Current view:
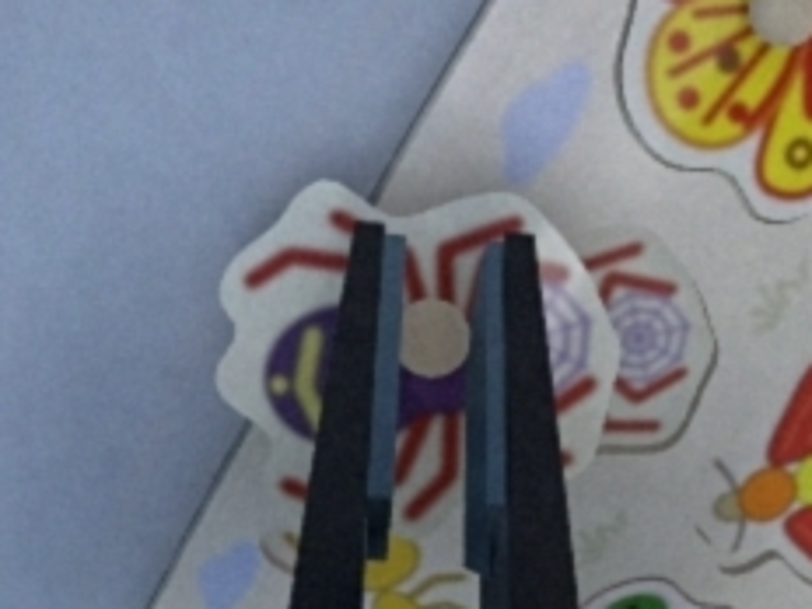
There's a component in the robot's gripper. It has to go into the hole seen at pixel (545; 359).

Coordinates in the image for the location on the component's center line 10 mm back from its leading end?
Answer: x=416, y=363
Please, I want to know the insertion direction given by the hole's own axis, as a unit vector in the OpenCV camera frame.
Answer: [-0.08, -0.36, 0.93]
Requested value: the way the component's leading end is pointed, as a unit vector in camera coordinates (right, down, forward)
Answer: [-0.10, 0.03, 0.99]
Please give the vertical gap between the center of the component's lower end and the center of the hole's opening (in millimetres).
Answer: 18.0
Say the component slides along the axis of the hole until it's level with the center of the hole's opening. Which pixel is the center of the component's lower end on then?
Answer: x=413, y=312
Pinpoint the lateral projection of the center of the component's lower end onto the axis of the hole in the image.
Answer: x=559, y=407
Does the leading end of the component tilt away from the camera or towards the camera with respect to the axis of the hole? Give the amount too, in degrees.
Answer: 22° away
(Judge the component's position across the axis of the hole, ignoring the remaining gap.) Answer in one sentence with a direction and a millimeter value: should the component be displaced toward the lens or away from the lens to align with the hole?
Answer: It should be displaced 14.3 mm away from the lens.
